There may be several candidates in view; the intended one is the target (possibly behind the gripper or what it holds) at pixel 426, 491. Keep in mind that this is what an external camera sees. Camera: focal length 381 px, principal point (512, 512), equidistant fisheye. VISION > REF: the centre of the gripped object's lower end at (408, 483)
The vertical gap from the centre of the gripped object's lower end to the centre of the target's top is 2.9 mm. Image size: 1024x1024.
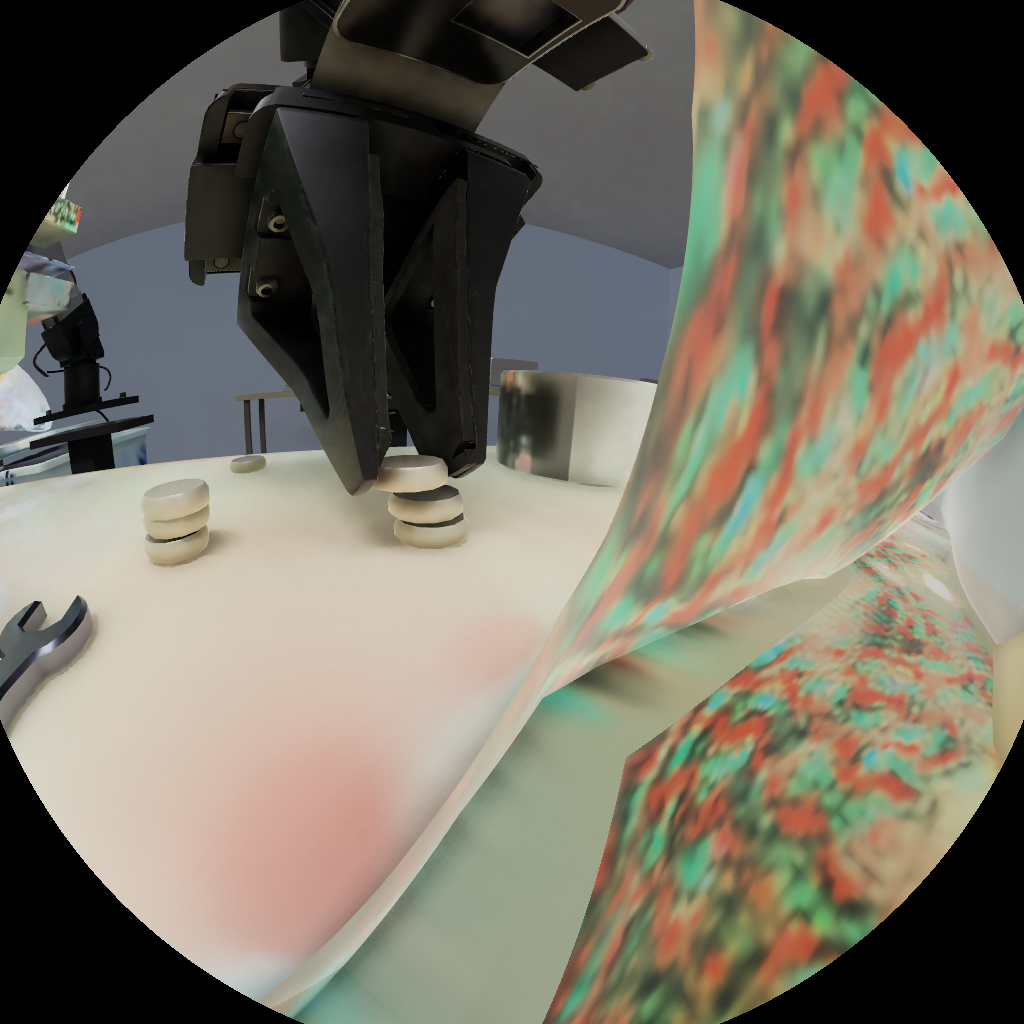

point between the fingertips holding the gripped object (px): (416, 471)
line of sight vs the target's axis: 74°
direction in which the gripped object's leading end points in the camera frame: [-0.05, 0.95, 0.30]
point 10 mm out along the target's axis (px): (426, 444)
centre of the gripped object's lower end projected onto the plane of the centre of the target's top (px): (408, 496)

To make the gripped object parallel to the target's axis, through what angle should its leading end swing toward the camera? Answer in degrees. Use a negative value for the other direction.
-1

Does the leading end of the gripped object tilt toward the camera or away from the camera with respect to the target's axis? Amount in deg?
1° toward

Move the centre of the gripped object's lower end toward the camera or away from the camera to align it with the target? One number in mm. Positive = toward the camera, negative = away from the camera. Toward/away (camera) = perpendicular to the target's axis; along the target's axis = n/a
-3.9

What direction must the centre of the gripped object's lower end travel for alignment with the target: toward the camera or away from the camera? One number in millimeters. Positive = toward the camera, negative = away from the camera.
-3.9
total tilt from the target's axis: 1°
